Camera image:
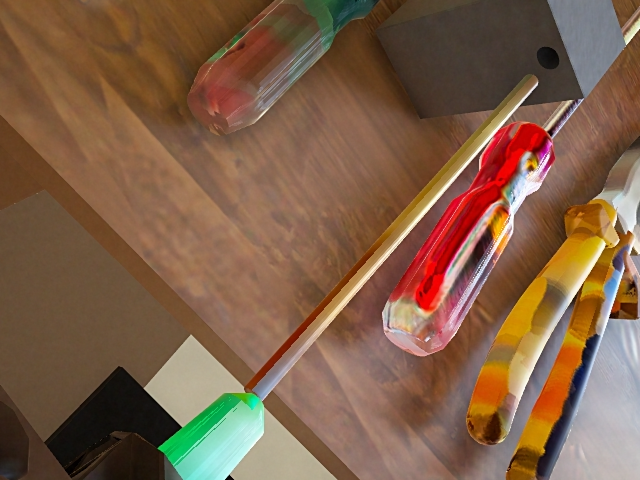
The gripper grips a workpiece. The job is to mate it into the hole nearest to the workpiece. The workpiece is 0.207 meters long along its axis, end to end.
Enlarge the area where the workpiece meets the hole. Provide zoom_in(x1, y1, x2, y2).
zoom_in(460, 30, 580, 150)
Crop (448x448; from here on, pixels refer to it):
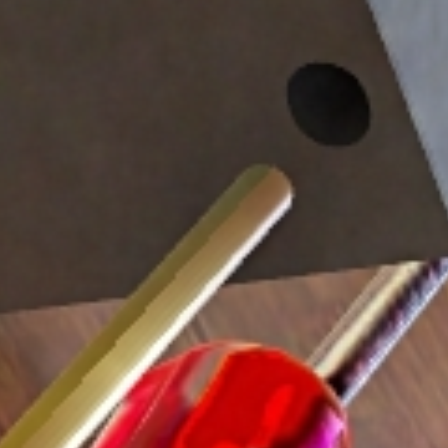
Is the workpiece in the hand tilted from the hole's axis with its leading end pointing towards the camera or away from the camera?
away
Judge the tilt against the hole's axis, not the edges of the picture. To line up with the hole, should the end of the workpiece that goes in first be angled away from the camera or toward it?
toward
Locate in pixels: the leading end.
[267, 188]
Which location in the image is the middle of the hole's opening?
[328, 105]
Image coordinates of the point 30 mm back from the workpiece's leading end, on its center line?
[85, 368]
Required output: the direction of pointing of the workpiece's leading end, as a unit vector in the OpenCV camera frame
[0.61, -0.57, 0.55]
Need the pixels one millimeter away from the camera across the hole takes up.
10.2
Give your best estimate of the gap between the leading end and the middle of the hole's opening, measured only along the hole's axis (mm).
11.2 mm
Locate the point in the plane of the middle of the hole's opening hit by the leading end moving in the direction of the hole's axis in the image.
[331, 112]
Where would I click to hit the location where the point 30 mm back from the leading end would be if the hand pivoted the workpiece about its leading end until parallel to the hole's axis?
[79, 412]
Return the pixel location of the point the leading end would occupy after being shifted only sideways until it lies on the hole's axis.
[264, 181]
